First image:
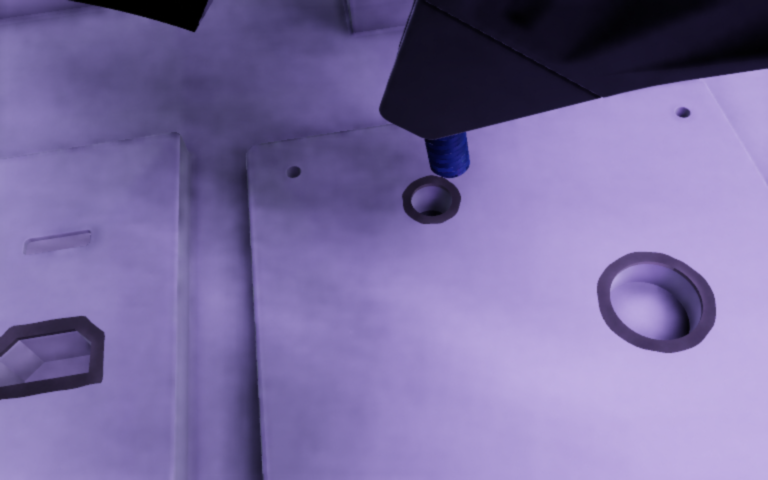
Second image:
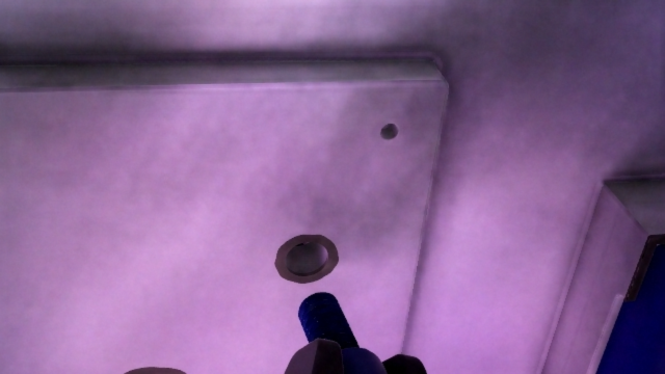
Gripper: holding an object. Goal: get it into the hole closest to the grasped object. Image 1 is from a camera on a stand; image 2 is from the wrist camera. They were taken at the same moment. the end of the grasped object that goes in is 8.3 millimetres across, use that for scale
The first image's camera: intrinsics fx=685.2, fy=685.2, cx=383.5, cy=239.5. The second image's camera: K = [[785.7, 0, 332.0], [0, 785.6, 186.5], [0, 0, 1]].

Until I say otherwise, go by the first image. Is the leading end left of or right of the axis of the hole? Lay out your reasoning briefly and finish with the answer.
Leading end at (450, 164), hole at (431, 199)
Gap along the axis ≈ 10.1 mm
Pushed straight in, it lands at (448, 194)
Its miss has a component of 17.2 px right
Scale that way ≈ 4.66 px/mm
Offset = 17.2 / 4.66 = 3.7 mm
=> right
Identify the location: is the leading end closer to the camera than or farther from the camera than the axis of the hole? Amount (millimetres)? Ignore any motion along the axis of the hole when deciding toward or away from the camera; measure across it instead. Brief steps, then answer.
The first image: leading end at (450, 164), hole at (431, 199)
The second image: leading end at (317, 308), hole at (306, 259)
Let g be the gap along the axis, d the offset away from the first image's camera, and s the offset to the right in the first image
s ≈ 3.7 mm
In the first image it looks 7.2 mm out along the axis: 0.6 g + 0.8 d - 0.02 s = 7.2
In the second image it looks -0.5 mm across the axis (right is positive): 0.88 d - 0.47 s = -0.5
Solving: g = 10.2 mm, d = 1.4 mm
=> farther, 1.4 mm
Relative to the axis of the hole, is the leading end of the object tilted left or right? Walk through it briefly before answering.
Leading end at (450, 164)
10 mm back along its center line: (444, 130)
If it were straight, that would be at (451, 130)
The difference has a component of 7.2 px left
At about 5.24 px/mm, that's 7.2 / 5.24 = 1.4 mm
Its tail end leans asin(1.4 / 10) = 8° that way, so its leading end points right
=> right
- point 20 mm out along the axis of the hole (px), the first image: (431, 136)
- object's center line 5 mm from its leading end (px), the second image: (323, 323)
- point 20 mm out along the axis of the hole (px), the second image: (326, 329)
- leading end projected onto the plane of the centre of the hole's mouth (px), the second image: (308, 274)
